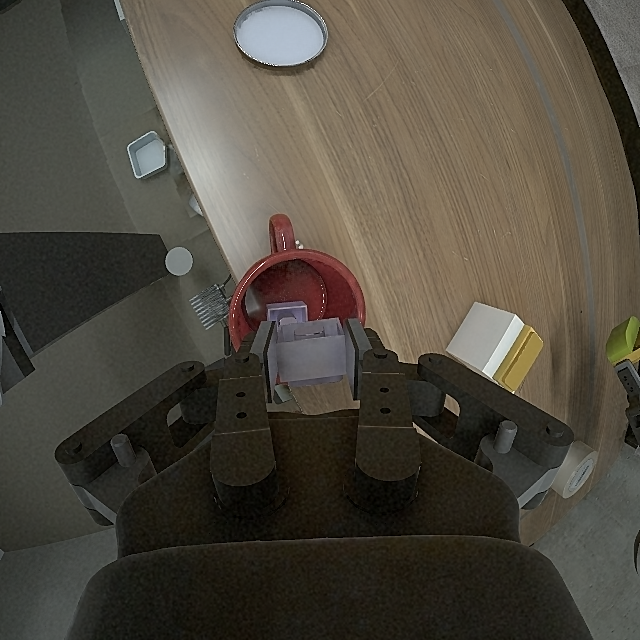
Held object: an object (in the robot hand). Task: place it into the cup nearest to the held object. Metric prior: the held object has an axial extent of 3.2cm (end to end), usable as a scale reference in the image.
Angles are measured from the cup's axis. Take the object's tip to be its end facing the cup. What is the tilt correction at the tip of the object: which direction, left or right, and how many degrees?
Left, 12°
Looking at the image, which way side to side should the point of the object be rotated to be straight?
Left
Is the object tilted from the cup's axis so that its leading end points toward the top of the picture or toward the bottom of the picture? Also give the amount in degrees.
0°
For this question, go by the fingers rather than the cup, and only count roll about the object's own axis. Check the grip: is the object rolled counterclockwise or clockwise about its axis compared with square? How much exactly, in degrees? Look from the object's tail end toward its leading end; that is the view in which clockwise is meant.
6° counterclockwise
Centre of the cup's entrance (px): (300,320)
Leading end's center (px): (311,338)
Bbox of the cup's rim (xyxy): [236, 257, 359, 378]
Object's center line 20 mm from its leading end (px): (311,350)
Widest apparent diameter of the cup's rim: 125 px
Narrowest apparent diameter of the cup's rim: 118 px
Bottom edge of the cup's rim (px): (301,378)
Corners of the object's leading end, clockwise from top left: (279,324), (338,317), (342,350), (284,358)
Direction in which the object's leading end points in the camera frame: [-0.04, -0.25, 0.97]
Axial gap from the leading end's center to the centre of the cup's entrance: 37.6 mm
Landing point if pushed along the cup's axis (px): (298,321)
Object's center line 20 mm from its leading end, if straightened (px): (319,350)
